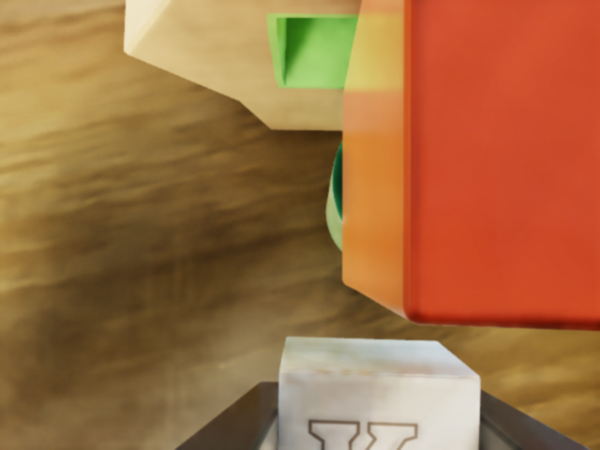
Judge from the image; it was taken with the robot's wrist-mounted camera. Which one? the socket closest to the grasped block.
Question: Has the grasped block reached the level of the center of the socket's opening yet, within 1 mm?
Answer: No
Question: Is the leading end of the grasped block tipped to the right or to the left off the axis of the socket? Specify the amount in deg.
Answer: 1° right
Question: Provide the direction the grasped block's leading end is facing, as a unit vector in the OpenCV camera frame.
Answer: [0.03, -1.00, 0.02]
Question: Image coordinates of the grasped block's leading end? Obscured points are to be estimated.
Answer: (369, 352)
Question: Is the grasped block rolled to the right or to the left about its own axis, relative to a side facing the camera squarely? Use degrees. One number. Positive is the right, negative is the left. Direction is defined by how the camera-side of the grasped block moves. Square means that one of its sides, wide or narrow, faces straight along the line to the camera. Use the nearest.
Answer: +6
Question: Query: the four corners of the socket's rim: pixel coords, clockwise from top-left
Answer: (273, 16), (500, 19), (449, 88), (283, 86)
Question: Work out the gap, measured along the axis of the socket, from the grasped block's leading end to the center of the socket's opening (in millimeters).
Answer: 49
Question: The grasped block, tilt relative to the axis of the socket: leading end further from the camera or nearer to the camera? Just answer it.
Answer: Nearer
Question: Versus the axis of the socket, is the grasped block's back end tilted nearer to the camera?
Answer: No
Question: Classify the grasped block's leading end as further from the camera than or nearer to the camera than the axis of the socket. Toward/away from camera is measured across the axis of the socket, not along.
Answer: Further
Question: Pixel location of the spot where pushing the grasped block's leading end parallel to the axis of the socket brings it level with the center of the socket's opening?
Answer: (372, 75)
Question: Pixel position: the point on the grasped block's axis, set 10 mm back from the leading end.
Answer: (368, 411)
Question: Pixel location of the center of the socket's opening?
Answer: (374, 57)
